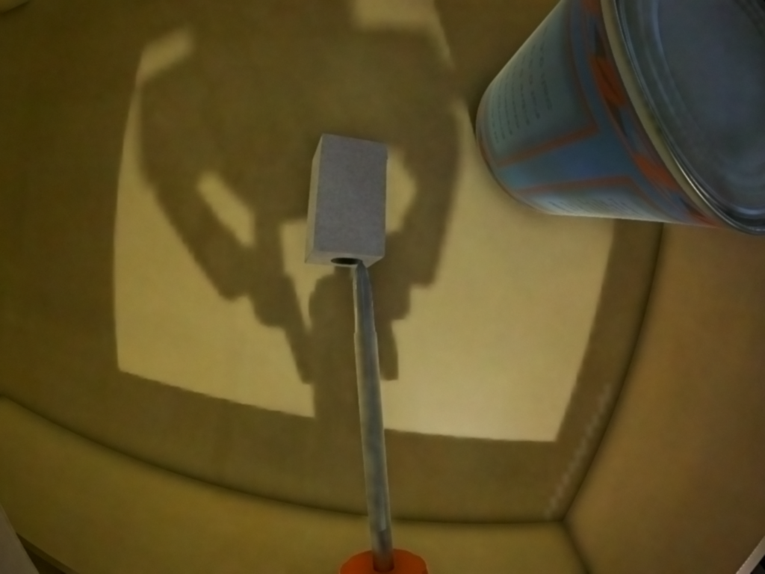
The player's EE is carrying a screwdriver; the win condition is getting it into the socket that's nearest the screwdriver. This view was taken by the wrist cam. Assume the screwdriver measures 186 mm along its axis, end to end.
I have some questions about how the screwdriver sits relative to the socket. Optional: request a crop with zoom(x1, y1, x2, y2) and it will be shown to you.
zoom(290, 220, 430, 360)
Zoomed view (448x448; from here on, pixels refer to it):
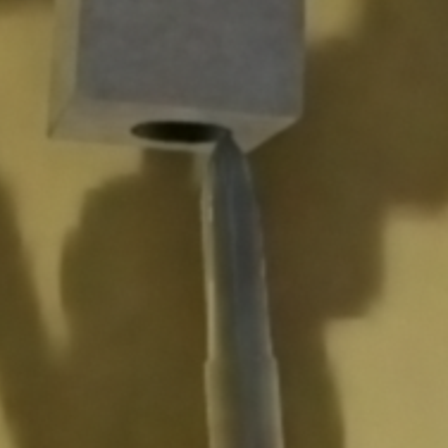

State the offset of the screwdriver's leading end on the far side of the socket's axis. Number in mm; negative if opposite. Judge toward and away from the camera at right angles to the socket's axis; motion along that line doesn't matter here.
0.3

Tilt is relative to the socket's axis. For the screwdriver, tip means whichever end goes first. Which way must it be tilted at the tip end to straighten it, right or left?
right

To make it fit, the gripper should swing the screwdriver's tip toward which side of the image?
Right

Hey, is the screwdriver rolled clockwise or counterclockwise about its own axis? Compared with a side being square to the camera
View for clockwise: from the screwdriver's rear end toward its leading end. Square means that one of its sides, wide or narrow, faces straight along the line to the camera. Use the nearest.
Clockwise

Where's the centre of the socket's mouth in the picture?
(181, 132)

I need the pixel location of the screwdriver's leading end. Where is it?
(225, 136)

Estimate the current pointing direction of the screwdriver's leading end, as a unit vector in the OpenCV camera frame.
[-0.07, -0.98, 0.17]

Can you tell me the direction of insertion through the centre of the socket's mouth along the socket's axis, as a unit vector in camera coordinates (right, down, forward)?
[0.02, -0.99, 0.15]

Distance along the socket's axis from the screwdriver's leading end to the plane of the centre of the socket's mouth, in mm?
0.2 mm

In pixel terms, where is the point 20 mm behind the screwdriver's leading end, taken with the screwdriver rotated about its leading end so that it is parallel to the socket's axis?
(219, 344)

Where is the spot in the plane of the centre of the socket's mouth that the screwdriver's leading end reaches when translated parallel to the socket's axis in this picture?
(225, 134)
